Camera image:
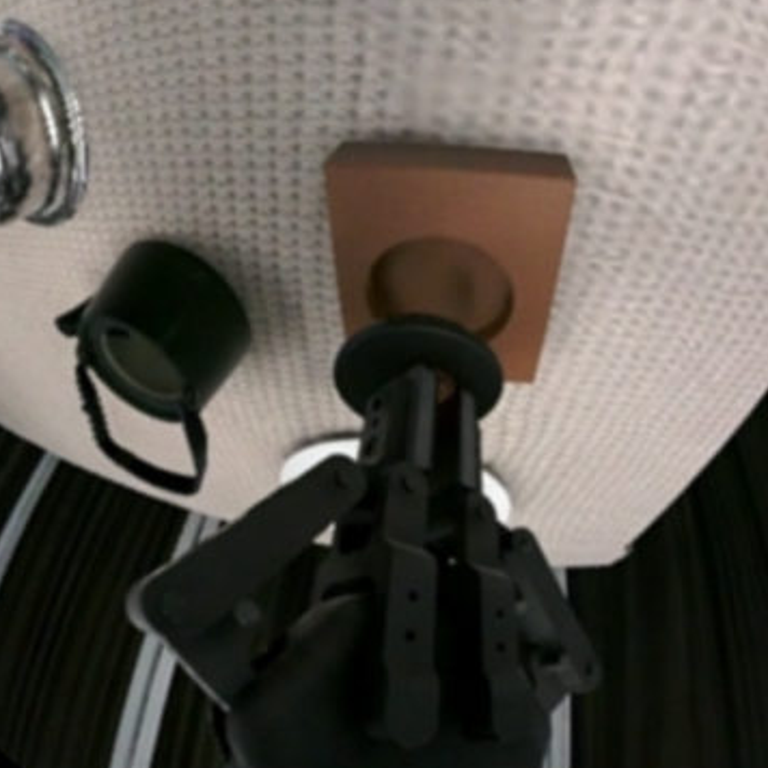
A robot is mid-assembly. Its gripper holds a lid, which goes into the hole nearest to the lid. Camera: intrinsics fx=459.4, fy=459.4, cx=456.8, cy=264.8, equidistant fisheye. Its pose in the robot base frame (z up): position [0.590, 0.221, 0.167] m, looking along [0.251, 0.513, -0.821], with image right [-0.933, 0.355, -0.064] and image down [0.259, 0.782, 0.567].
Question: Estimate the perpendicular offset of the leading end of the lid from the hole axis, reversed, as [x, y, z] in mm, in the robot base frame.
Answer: [-5.9, -3.6, 0.0]

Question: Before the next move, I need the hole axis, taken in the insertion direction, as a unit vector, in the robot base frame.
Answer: [0.00, 0.00, -1.00]

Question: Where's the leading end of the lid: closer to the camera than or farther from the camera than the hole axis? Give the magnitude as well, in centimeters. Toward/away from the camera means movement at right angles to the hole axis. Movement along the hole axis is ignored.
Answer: Farther, 0.61 cm

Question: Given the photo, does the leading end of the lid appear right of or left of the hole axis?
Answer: Left

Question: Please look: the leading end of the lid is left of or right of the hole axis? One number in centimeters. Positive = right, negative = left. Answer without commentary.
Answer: -0.34

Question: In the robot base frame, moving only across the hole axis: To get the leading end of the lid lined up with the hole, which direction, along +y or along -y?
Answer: -y

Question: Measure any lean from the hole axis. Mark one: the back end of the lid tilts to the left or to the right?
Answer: right

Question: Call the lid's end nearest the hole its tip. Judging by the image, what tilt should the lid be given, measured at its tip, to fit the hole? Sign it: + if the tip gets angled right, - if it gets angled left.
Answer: 3°

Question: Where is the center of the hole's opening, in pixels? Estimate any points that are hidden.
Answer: (438, 300)

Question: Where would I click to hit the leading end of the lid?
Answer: (419, 362)

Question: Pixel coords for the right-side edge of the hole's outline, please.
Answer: (512, 312)

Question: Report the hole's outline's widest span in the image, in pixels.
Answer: 150 px

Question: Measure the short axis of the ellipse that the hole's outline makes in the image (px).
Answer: 116 px

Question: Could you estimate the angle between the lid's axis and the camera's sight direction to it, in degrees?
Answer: 47 degrees

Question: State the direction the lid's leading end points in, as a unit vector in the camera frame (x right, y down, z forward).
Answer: [0.00, -0.57, 0.82]

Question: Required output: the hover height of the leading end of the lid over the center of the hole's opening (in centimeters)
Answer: 2.90 cm

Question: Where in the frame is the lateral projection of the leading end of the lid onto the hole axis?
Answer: (430, 352)

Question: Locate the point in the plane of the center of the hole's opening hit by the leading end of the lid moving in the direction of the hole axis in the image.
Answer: (428, 310)
